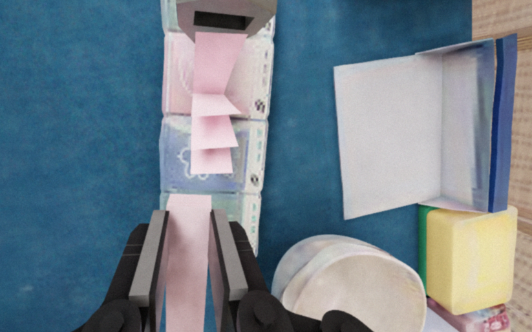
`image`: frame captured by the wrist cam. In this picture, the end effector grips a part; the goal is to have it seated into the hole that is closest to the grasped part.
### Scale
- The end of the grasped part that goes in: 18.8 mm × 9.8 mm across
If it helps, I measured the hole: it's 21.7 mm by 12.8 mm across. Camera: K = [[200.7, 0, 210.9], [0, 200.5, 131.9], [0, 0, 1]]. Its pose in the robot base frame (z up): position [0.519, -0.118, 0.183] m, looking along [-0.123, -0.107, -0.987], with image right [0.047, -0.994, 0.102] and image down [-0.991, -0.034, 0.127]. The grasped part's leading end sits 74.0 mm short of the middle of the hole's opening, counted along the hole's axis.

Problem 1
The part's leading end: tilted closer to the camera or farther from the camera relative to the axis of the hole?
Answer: closer

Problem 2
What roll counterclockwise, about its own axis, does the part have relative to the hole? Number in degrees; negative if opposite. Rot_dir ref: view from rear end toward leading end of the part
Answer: 5.9

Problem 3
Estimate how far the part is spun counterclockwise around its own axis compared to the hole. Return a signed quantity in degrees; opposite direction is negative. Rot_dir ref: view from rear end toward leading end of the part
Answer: 5.9

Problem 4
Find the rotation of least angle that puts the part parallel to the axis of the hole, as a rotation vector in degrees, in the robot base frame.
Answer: [0, 8, 0]

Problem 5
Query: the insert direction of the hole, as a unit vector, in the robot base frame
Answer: [1.00, 0.00, 0.00]

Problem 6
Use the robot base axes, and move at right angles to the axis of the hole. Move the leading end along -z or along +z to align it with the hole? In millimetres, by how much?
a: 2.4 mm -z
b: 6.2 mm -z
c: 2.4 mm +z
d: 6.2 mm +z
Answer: c

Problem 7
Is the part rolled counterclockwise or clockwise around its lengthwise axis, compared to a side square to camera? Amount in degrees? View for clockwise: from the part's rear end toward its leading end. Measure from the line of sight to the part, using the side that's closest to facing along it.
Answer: counterclockwise, 3.8°

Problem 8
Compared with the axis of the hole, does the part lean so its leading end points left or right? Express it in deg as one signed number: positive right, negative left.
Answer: 0.4
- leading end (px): (189, 200)
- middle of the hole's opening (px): (222, 21)
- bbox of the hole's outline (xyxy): [193, 10, 254, 30]
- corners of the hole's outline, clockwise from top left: (194, 10), (254, 17), (244, 30), (193, 25)
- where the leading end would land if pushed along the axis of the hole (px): (196, 21)
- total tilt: 8.4°
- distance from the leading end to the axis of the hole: 10.2 mm
